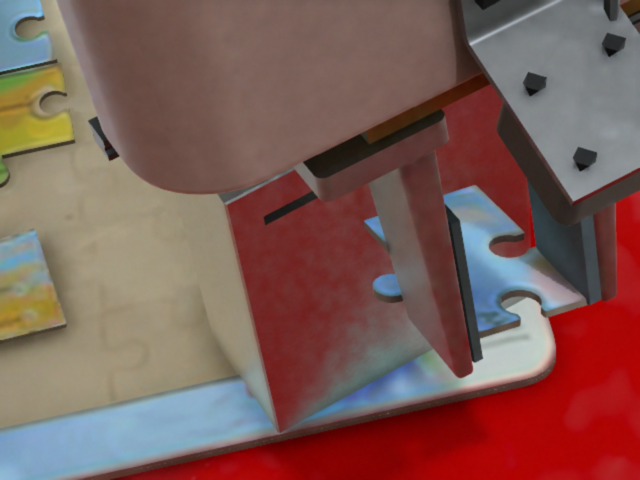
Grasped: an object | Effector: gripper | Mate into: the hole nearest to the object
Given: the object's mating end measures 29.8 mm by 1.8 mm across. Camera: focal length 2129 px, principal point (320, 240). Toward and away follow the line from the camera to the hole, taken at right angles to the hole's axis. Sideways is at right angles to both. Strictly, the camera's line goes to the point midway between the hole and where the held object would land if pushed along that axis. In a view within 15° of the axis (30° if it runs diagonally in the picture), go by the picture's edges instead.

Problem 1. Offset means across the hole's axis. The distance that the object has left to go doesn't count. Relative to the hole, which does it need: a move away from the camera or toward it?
toward
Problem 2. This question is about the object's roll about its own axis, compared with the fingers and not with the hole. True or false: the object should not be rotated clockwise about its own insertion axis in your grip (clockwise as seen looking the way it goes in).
True
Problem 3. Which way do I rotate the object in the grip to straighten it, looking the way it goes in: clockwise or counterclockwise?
counterclockwise
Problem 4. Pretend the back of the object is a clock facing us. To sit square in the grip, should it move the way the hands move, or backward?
It should move backward, 13°.
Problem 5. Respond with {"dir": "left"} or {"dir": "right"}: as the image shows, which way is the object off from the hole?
{"dir": "right"}
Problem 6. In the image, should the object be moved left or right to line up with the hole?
Left
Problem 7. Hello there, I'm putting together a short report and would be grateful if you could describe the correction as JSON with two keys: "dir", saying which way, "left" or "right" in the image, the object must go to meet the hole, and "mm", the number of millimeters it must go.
{"dir": "left", "mm": 15.5}
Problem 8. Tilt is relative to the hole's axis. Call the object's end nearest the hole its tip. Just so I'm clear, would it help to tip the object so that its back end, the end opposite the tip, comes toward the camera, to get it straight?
No
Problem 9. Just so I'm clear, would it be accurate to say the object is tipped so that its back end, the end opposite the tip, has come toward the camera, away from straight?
Yes
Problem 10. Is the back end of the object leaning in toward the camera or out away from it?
toward
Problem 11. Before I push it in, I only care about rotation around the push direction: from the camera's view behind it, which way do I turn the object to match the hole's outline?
Counterclockwise
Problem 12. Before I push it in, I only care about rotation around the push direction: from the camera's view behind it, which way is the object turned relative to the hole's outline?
Clockwise
